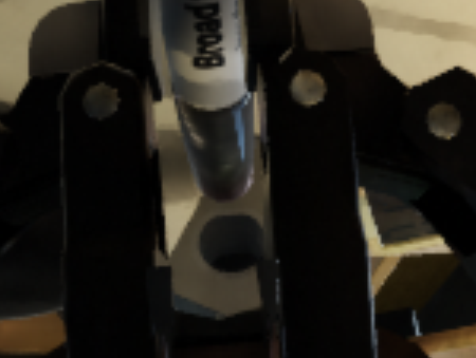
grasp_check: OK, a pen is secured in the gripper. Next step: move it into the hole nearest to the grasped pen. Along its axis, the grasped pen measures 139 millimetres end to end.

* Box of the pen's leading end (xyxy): [196, 153, 251, 203]
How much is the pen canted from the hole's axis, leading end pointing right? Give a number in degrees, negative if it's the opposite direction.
0
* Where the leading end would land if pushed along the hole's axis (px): (229, 218)
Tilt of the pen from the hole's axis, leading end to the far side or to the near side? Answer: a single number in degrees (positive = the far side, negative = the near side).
+3
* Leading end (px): (223, 178)
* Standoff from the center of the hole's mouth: 25.6 mm
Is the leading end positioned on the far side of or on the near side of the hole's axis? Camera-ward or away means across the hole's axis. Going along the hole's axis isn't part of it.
Far side
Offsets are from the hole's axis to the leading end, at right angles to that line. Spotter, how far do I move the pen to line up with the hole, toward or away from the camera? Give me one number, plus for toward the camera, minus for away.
+7.8 mm
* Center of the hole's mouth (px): (232, 241)
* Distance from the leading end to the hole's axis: 7.8 mm
